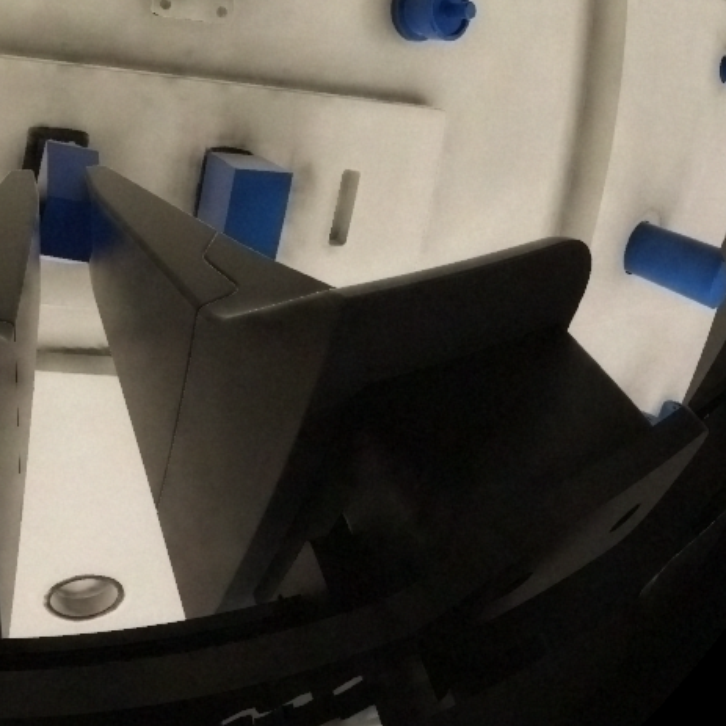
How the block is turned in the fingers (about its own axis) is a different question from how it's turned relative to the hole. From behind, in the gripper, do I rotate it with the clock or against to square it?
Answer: against

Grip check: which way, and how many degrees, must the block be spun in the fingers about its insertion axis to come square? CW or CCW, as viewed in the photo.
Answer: CCW 14.4°

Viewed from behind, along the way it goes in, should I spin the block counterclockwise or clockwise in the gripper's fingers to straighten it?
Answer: counterclockwise

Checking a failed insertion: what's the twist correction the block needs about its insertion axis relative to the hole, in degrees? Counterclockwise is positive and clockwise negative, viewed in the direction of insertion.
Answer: 4.7°

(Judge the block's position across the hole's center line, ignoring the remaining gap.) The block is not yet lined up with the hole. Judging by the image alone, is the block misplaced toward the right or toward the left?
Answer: Toward the right

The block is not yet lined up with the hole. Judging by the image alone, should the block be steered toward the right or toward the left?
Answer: Toward the left
